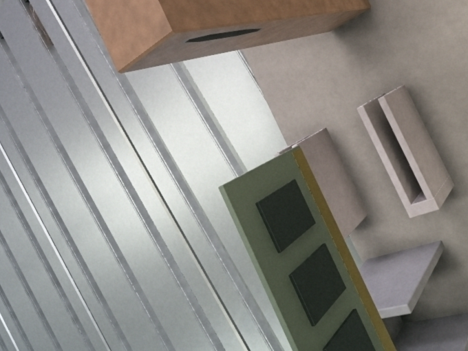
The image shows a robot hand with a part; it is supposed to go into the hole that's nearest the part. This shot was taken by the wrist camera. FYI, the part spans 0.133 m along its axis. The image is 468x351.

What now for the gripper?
Shift the part 4.7 mm to the right and 15.8 mm further from the camera. Then push it straight in.
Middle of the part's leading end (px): (263,163)
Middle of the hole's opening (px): (226,34)
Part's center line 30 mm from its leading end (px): (328,304)
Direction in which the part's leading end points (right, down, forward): [-0.43, -0.90, 0.07]
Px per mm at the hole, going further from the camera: 0.9
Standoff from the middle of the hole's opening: 30.1 mm
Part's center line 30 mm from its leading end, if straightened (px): (327,303)
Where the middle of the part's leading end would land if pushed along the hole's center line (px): (199,27)
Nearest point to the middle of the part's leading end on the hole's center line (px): (281,150)
